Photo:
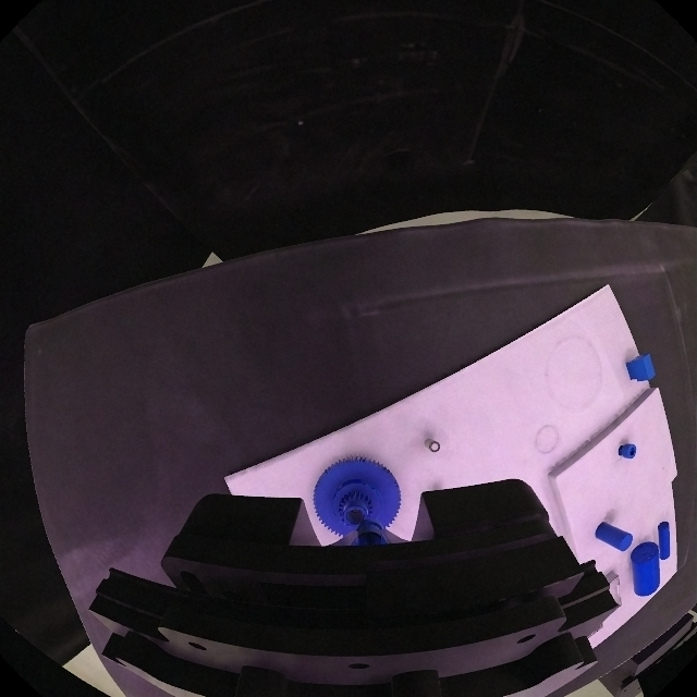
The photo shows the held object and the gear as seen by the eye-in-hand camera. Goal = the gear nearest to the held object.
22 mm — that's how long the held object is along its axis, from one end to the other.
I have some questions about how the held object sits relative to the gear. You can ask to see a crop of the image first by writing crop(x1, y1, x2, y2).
crop(310, 470, 420, 580)
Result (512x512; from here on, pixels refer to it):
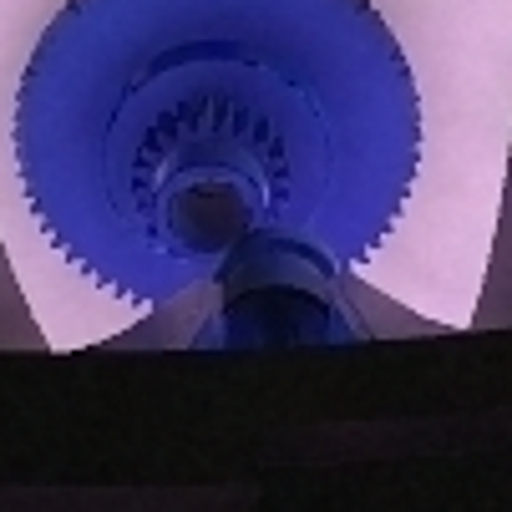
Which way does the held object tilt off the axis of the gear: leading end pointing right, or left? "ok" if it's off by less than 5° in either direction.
ok
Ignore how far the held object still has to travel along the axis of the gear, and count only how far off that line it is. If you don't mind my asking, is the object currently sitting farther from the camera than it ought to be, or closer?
closer
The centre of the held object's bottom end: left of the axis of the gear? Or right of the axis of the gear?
Right
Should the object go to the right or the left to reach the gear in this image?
The left
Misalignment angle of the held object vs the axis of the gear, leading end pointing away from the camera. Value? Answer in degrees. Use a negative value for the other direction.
-3
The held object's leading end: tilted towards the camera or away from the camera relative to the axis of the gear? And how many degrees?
3° towards
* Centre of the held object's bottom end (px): (275, 279)
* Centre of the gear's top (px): (208, 215)
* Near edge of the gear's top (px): (208, 161)
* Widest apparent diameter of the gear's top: 118 px
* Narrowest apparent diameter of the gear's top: 105 px
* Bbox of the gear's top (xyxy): [150, 162, 267, 267]
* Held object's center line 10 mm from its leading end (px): (276, 318)
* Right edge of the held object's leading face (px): (340, 278)
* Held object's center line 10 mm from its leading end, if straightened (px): (277, 314)
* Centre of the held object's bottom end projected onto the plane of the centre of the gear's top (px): (271, 202)
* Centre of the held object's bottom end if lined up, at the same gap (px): (203, 293)
